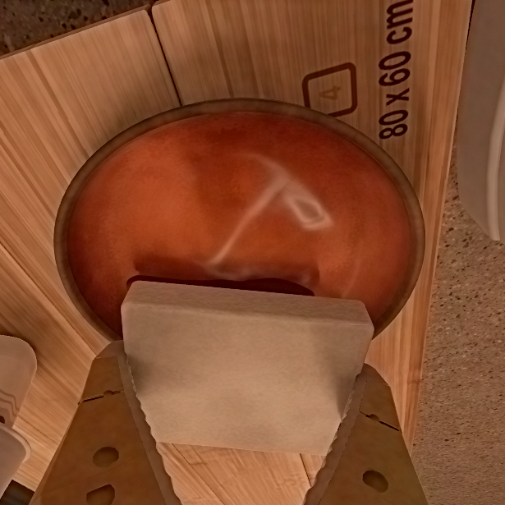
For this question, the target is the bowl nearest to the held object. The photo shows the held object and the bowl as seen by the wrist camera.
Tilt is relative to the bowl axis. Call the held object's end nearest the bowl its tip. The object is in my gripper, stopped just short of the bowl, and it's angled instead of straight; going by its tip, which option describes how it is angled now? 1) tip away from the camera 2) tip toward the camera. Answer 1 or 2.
1
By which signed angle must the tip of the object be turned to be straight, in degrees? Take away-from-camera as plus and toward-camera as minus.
-13°
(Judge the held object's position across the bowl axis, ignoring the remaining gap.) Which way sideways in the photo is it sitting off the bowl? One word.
right
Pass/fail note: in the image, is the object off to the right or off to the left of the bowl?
Off to the right
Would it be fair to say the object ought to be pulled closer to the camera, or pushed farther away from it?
pushed
